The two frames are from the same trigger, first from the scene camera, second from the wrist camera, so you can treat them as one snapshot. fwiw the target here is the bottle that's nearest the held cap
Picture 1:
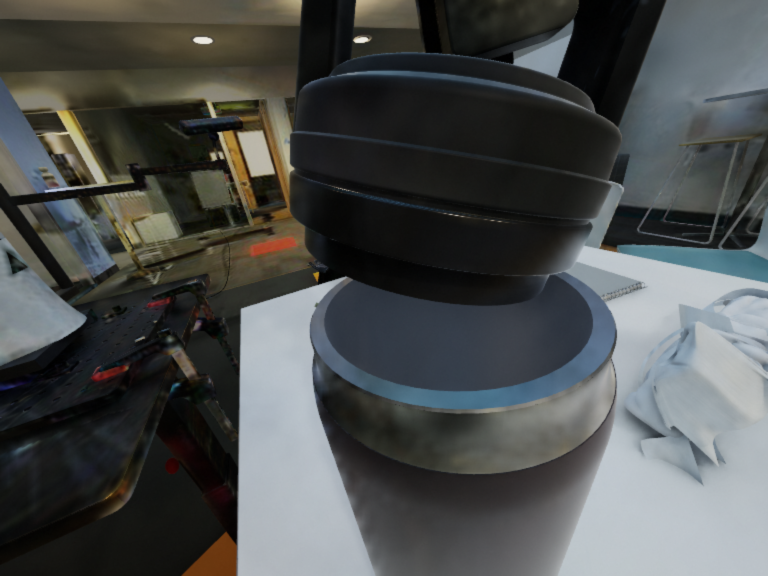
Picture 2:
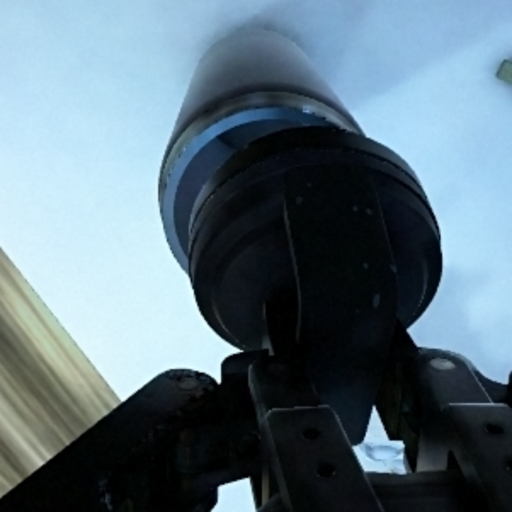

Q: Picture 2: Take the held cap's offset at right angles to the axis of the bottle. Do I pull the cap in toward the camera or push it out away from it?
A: Push it out away from the camera, 2 mm.

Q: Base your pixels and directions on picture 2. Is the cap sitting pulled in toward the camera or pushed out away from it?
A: Pulled in toward the camera, 2 mm.

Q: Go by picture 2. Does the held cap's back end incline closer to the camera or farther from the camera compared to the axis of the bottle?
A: farther

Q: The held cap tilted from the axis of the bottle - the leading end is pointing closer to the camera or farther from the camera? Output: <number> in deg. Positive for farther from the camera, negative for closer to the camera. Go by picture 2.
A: -15.9

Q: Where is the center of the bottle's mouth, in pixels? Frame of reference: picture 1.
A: (443, 296)

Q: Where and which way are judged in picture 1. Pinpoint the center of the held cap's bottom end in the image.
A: (421, 248)

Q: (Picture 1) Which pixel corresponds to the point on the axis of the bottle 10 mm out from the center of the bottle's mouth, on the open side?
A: (442, 264)

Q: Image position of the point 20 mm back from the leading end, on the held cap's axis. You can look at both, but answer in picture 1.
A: (436, 180)

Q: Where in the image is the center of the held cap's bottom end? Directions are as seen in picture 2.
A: (305, 216)

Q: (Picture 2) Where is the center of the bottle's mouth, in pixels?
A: (272, 216)

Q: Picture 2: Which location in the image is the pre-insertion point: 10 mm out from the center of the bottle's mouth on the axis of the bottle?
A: (273, 227)

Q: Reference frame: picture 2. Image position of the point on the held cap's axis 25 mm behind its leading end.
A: (314, 267)

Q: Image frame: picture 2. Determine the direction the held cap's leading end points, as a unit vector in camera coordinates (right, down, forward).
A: [-0.05, -0.65, 0.76]

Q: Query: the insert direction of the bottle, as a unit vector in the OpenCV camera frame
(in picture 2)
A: [-0.03, -0.42, 0.91]

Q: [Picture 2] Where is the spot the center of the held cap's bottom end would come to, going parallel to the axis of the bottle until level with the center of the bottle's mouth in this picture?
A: (301, 203)

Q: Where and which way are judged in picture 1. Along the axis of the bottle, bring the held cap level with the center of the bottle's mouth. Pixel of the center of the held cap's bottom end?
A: (423, 282)
